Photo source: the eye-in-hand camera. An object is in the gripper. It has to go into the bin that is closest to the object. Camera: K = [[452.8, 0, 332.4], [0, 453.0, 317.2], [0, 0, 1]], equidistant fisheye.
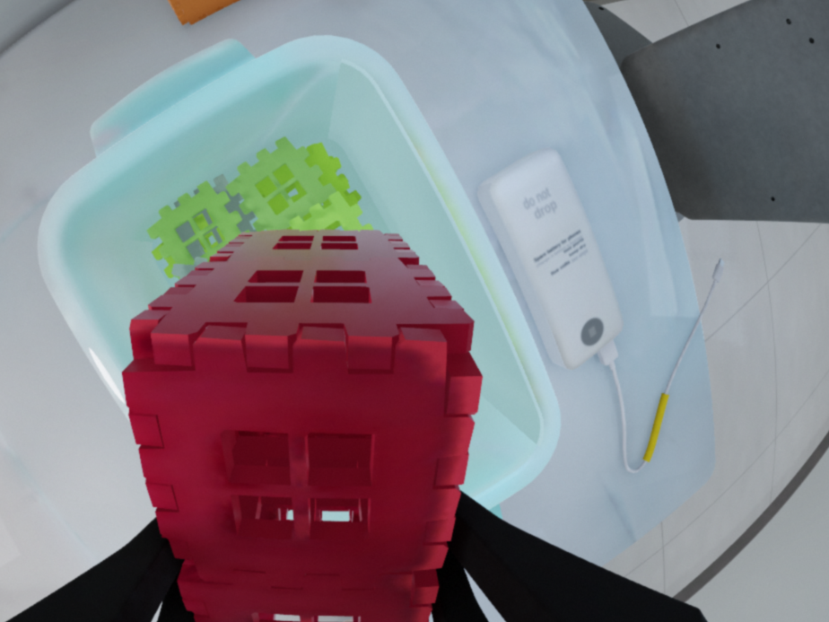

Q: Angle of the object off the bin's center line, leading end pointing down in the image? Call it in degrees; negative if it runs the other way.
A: -9.6
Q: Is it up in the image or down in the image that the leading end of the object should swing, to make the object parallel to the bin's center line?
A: Down
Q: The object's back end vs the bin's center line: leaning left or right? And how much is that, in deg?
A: 5.1 degrees left
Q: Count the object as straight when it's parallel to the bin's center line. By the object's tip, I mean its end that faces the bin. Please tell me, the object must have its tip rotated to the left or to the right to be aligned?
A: To the left.
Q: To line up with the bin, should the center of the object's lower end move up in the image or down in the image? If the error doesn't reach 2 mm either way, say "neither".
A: neither
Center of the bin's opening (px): [314, 352]
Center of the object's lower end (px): [320, 362]
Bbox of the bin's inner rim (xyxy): [36, 35, 557, 596]
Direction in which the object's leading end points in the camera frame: [0.01, -0.33, 0.94]
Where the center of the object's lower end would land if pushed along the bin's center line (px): [318, 351]
